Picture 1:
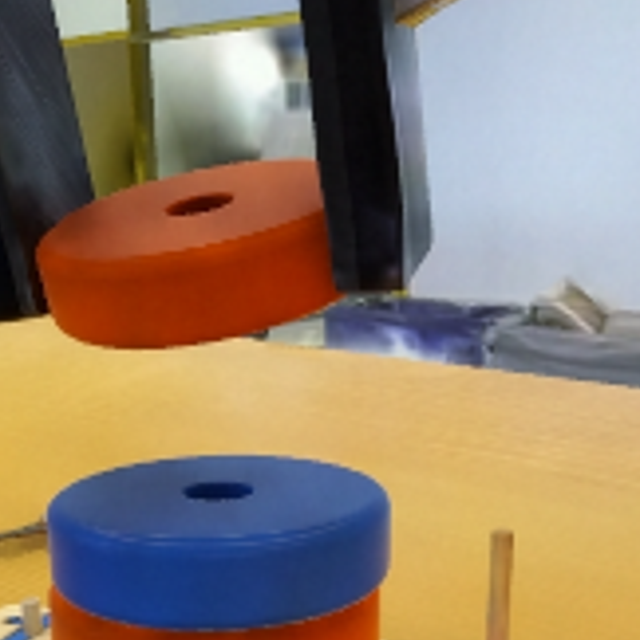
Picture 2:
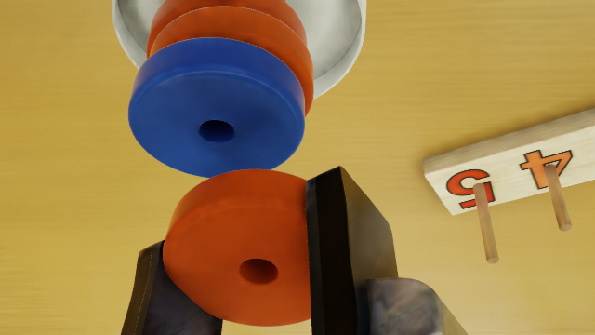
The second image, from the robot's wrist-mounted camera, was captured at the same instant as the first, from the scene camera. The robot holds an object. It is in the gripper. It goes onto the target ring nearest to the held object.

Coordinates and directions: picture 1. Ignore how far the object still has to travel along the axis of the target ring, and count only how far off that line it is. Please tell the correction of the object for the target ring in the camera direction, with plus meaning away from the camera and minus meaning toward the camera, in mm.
-13.4 mm
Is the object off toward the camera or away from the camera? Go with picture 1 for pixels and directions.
away from the camera
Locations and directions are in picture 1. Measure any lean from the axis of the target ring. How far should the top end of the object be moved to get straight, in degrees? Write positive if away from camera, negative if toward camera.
+10.8°
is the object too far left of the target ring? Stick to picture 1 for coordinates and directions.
no
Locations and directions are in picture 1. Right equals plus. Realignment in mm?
-0.8 mm
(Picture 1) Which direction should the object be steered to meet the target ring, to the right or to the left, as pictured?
It should be steered to the left.
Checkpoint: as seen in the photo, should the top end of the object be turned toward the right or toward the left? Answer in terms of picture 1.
right
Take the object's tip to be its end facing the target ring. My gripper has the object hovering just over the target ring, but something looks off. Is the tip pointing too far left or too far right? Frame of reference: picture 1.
Too far right.
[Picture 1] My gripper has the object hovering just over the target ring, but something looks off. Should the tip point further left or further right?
Further left.
